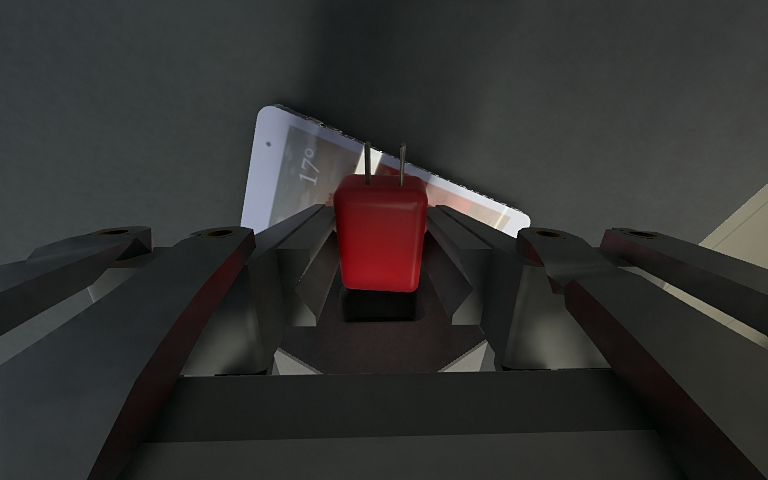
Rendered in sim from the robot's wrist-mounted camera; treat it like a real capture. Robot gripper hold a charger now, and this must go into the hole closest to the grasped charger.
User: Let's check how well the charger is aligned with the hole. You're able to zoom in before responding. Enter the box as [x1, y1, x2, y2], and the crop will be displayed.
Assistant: [250, 120, 550, 420]
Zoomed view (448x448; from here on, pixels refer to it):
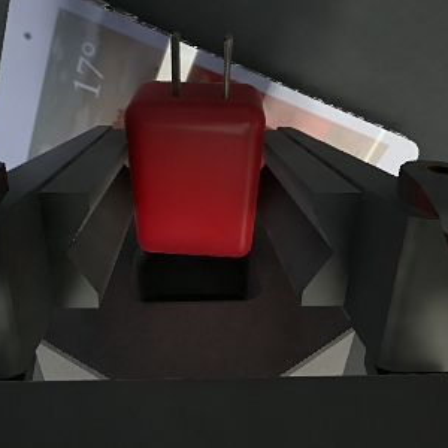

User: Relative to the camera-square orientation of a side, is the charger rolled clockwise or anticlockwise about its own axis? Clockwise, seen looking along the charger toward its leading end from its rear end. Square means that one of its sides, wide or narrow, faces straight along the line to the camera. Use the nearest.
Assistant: clockwise

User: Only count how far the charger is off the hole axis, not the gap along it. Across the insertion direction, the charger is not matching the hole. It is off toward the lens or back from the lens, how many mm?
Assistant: Back from the lens, 12.3 mm.

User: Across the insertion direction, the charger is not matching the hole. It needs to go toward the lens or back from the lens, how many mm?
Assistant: Toward the lens, 12.3 mm.

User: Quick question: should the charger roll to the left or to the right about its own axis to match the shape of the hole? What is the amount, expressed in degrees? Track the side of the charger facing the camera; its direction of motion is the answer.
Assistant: right, 6°

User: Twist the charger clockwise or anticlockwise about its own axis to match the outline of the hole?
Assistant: anticlockwise

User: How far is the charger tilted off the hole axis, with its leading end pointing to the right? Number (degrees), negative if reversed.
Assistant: 0

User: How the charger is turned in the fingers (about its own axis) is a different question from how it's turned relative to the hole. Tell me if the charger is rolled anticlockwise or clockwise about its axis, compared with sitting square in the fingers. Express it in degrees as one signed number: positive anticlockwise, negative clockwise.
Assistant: -6

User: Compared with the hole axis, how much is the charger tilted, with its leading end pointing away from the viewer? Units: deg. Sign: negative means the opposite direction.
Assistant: 7

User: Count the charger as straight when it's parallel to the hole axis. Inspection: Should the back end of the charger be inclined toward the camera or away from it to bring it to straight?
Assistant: The back end should be inclined 7° away from the camera.

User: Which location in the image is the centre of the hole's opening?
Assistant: [194, 268]

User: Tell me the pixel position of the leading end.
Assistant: [195, 234]

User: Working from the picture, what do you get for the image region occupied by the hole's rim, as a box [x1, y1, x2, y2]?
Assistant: [124, 241, 264, 303]

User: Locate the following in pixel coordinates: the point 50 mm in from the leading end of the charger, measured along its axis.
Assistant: [194, 89]

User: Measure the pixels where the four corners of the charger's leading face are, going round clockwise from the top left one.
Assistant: [152, 212], [245, 217], [246, 261], [139, 254]

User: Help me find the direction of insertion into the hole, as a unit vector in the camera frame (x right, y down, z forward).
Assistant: [0.00, 0.89, 0.46]

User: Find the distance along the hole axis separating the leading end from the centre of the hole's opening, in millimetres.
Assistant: 3.8 mm

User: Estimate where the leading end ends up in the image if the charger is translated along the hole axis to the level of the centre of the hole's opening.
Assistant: [195, 244]
